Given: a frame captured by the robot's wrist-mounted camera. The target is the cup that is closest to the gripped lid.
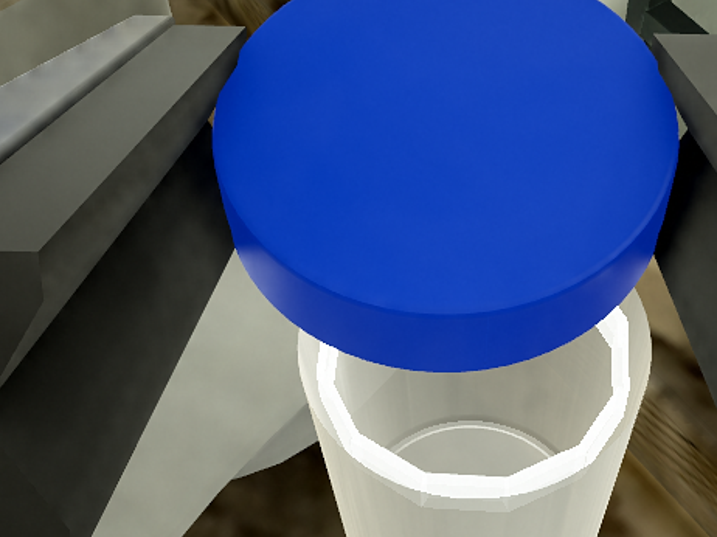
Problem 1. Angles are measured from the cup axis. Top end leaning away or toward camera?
toward
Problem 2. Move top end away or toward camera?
away
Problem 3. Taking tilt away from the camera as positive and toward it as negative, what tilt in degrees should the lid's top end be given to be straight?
+3.0°
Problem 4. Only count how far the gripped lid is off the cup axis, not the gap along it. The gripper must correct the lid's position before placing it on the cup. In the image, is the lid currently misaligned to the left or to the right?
To the left
